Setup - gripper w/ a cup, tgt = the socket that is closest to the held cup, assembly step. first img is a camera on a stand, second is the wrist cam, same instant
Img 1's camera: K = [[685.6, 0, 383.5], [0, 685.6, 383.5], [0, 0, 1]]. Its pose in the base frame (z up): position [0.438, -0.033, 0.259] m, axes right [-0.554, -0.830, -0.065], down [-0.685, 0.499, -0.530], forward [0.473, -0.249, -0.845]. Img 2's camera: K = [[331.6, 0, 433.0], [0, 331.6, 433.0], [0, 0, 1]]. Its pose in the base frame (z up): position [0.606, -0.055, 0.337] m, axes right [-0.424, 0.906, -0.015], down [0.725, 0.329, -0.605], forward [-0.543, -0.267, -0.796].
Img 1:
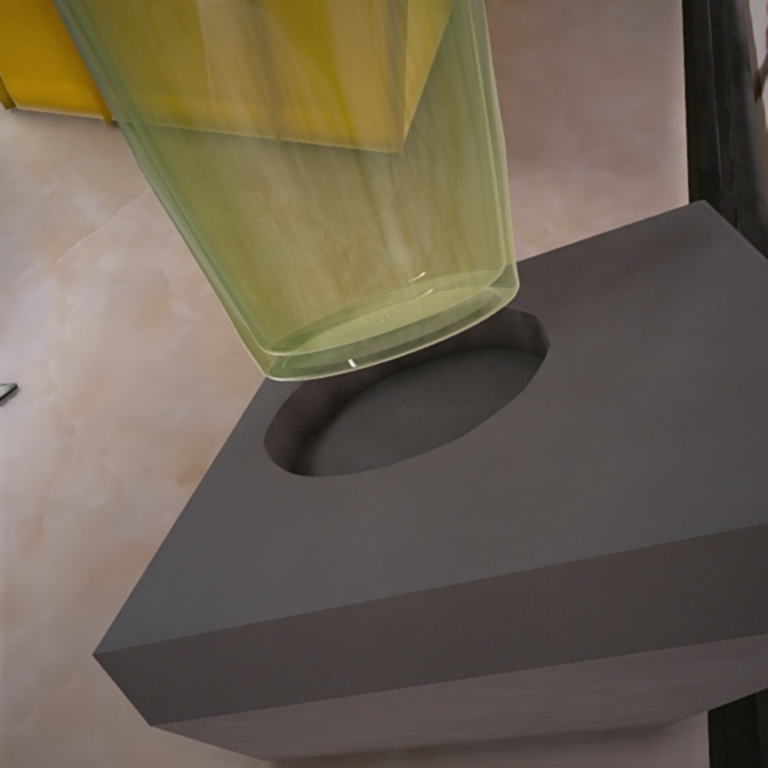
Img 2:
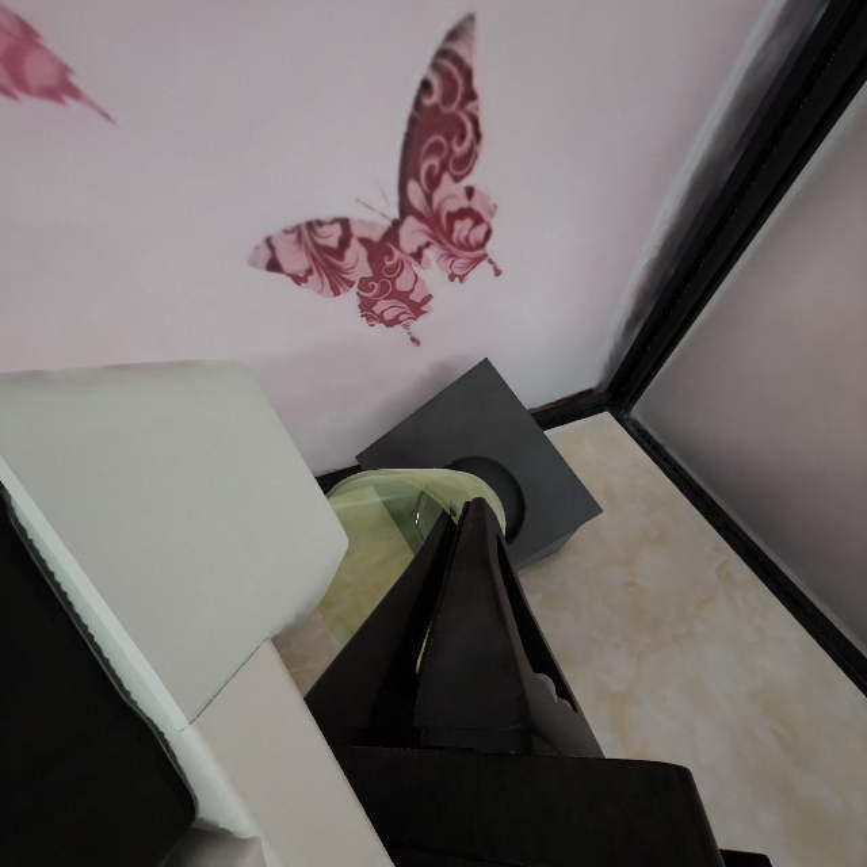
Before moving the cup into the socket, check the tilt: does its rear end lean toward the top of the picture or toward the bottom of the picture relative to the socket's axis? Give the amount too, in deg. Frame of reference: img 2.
down, 4°

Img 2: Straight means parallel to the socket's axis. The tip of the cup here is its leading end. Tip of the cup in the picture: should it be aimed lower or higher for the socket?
lower

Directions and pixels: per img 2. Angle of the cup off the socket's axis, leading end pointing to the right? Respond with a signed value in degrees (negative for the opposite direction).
9

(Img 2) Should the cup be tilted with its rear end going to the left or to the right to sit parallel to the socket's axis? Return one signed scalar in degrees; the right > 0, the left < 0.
9

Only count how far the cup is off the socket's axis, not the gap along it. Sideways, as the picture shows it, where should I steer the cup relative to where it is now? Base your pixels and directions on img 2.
Further right

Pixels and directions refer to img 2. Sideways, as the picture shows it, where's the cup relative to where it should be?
Too far left

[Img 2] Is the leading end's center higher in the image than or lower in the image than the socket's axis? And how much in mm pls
lower, 7 mm

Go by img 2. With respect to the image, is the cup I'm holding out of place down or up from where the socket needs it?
down
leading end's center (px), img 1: (390, 330)
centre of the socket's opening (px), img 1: (401, 380)
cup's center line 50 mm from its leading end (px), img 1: (316, 113)
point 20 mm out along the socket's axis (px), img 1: (366, 302)
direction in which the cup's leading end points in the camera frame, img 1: [0.32, 0.91, 0.25]
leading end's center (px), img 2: (458, 518)
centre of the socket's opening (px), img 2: (473, 505)
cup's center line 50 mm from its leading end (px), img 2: (425, 542)
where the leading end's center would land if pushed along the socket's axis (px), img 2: (461, 516)
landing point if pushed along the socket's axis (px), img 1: (402, 360)
